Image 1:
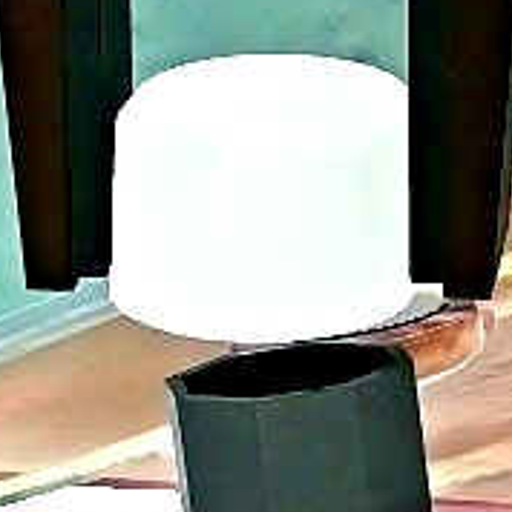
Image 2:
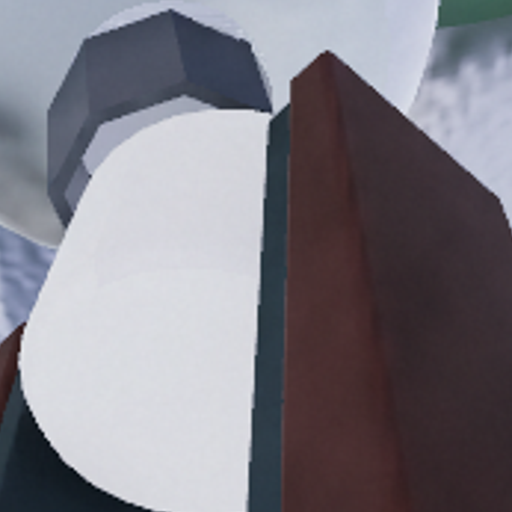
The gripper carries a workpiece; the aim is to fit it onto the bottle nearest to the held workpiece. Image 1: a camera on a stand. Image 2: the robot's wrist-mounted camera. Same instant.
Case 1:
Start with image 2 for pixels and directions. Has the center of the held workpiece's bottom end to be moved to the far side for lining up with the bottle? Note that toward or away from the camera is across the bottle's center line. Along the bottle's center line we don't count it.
no

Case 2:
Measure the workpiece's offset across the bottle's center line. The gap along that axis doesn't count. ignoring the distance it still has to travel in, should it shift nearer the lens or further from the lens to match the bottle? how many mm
nearer the lens, 2.0 mm
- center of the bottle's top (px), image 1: (286, 370)
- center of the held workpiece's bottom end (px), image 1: (261, 288)
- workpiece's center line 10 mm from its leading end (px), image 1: (261, 185)
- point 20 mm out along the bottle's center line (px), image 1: (258, 156)
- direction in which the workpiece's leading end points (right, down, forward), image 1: [0.03, 0.90, 0.44]
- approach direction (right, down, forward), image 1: [0.15, 0.95, 0.29]
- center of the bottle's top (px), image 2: (177, 191)
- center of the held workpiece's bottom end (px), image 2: (232, 245)
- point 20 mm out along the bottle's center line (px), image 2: (202, 335)
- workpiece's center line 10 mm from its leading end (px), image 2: (225, 321)
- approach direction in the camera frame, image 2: [-0.15, -0.47, 0.87]
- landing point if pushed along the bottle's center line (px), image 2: (222, 200)
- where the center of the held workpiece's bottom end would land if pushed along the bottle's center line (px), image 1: (271, 362)
